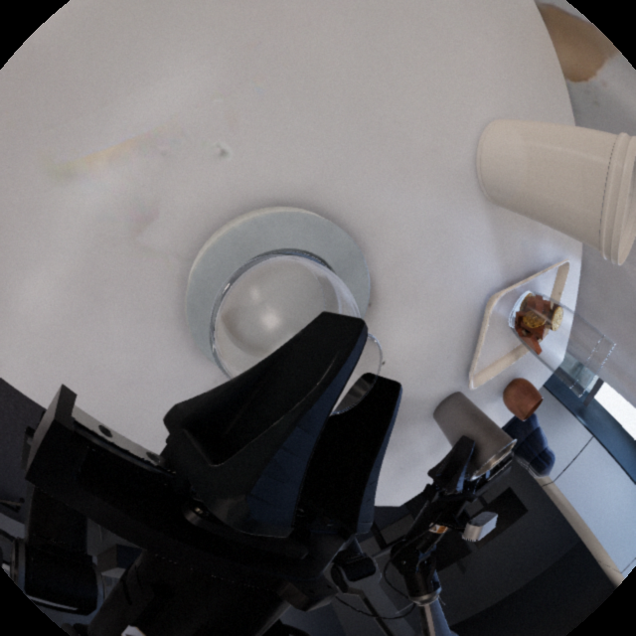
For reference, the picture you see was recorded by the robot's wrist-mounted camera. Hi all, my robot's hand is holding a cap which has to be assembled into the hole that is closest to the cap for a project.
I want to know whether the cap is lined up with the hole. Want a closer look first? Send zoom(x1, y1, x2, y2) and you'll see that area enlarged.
zoom(130, 180, 390, 440)
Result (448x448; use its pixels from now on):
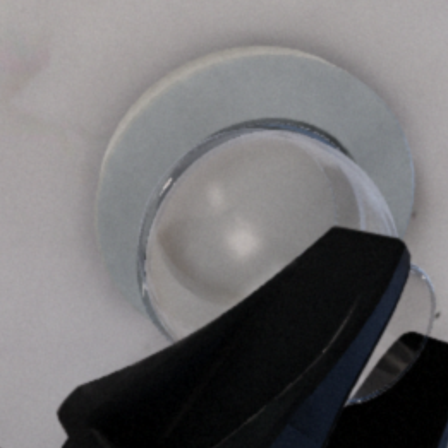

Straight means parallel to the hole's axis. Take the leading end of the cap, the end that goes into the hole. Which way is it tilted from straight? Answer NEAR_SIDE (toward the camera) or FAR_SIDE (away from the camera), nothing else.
FAR_SIDE

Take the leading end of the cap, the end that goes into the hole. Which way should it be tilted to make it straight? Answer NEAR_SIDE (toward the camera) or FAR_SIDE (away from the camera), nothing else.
NEAR_SIDE

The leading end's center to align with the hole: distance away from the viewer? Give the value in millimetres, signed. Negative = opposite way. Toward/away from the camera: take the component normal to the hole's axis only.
+5

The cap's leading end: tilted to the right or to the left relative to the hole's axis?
left

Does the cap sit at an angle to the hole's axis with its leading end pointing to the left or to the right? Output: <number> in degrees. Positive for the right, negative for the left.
-16

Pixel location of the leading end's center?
[246, 238]

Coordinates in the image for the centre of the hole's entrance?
[265, 223]

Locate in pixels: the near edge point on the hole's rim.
[226, 127]

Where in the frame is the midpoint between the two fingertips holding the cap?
[411, 304]

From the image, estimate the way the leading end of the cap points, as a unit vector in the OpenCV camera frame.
[-0.55, -0.32, 0.77]

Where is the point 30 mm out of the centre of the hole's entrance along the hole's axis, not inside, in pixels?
[285, 265]

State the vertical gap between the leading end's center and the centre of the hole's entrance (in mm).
13 mm

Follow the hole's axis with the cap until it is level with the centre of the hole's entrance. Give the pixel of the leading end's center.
[239, 221]
